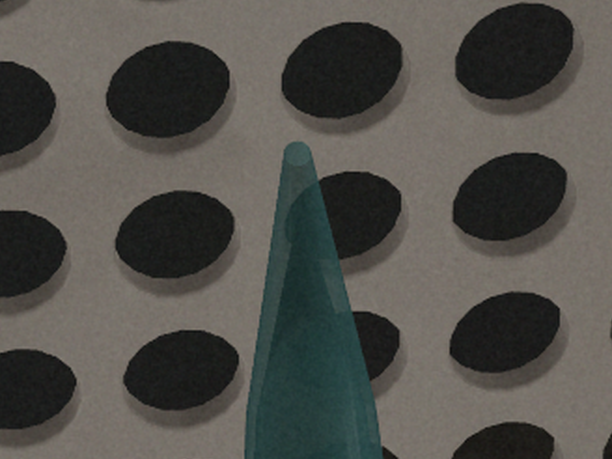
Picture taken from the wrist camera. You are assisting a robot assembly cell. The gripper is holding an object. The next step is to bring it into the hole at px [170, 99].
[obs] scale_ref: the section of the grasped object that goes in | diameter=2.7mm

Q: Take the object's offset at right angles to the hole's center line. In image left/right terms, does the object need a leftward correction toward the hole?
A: Yes
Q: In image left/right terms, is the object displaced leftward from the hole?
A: No
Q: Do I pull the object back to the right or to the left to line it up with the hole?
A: left
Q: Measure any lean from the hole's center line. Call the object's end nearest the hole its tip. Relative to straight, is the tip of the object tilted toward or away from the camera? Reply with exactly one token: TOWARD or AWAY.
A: AWAY
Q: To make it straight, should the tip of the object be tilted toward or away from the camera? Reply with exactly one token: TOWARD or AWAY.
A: TOWARD
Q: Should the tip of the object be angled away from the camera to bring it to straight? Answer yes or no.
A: no
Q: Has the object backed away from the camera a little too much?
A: Yes
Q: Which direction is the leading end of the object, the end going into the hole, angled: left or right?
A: right
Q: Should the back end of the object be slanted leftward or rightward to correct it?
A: It should be slanted rightward.
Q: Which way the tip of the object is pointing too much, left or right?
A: It points too much to the right.
